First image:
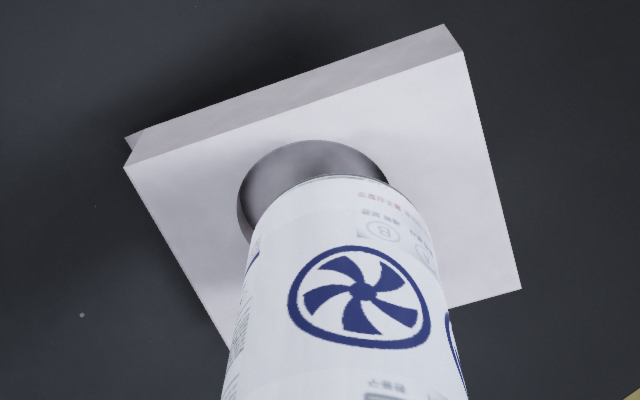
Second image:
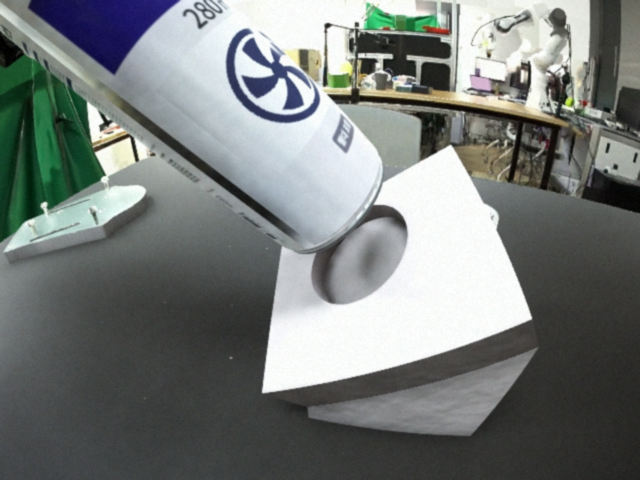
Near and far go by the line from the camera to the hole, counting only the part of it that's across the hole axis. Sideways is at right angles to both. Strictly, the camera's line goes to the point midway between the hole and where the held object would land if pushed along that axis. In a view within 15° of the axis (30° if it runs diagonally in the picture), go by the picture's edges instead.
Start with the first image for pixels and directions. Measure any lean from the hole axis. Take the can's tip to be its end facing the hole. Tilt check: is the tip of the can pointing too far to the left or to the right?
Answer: right
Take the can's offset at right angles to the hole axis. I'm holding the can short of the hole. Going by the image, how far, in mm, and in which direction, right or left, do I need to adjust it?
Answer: 8.8 mm, left
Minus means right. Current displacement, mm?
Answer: -8.8 mm
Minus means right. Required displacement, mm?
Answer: 8.8 mm
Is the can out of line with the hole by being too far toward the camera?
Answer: Yes
